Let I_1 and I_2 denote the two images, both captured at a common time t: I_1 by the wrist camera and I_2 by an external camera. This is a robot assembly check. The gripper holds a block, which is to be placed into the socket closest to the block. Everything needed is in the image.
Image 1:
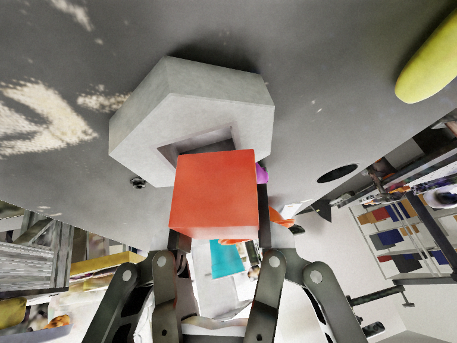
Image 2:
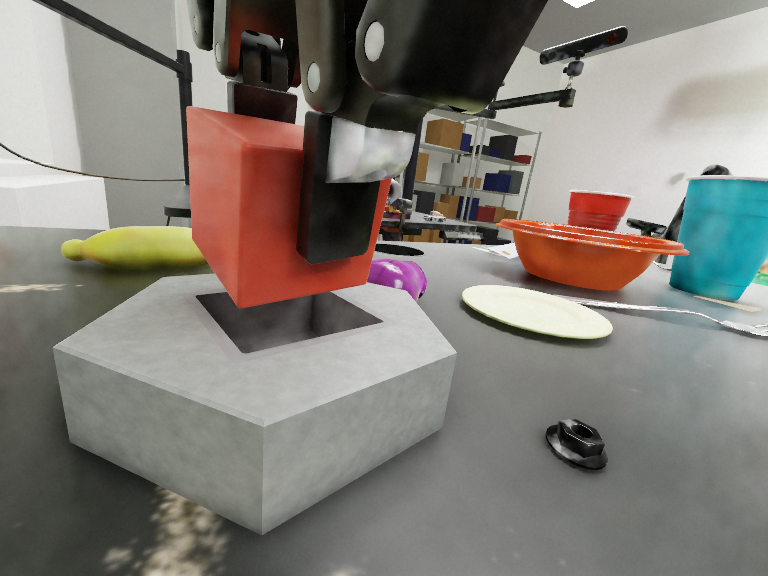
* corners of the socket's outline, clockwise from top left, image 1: (155, 147), (231, 125), (239, 160), (183, 176)

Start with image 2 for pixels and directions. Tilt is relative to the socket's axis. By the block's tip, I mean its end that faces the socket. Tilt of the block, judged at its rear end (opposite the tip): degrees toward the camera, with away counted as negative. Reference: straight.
14°

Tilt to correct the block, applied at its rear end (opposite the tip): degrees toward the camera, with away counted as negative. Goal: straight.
-14°
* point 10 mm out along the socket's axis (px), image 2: (289, 281)
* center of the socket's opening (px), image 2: (288, 308)
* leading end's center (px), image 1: (222, 168)
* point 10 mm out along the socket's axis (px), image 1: (206, 167)

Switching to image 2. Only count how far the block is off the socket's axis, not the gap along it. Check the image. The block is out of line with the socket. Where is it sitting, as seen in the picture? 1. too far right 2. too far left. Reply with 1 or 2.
2

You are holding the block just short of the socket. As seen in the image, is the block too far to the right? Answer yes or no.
No
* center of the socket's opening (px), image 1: (203, 155)
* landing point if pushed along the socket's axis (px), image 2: (279, 298)
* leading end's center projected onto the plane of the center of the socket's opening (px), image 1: (217, 152)
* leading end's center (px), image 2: (280, 263)
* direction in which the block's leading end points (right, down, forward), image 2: [-0.23, 0.85, 0.47]
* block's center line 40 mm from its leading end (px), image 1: (220, 227)

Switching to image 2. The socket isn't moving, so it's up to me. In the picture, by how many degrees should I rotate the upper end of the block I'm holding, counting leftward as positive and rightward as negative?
3°

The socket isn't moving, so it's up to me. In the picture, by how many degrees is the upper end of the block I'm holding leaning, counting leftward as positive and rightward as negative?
-3°
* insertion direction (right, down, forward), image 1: [-0.24, -0.88, 0.42]
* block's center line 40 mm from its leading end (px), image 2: (291, 148)

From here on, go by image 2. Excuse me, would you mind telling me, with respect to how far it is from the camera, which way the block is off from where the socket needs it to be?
Too far from the camera

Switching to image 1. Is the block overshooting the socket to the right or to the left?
right
